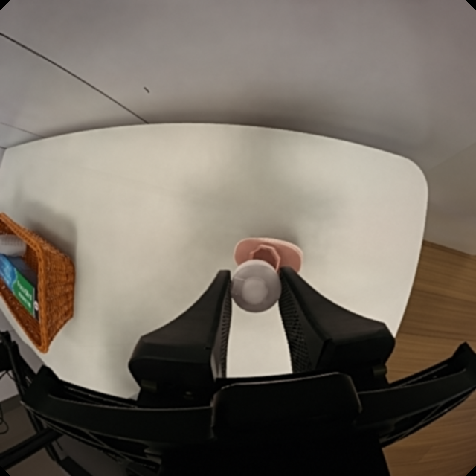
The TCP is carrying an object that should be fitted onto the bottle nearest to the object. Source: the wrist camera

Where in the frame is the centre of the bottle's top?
(261, 262)
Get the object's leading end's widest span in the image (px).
46 px
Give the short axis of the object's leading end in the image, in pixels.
44 px
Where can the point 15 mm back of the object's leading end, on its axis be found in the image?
(256, 290)
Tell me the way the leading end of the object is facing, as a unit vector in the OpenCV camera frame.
[0.05, -0.08, 1.00]
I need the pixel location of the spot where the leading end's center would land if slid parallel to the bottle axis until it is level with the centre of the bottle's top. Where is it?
(258, 278)
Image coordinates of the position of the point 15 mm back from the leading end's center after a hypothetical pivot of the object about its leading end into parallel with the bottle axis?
(249, 287)
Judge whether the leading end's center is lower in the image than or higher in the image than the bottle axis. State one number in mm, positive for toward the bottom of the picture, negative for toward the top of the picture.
9.9
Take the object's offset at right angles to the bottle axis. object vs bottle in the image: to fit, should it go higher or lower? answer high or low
high
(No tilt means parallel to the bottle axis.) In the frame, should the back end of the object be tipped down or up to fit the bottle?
up
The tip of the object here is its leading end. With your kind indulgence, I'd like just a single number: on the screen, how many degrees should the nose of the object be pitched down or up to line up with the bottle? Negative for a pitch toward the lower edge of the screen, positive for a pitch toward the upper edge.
-5.2°
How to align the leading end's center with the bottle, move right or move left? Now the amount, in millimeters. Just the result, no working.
right, 1.8 mm
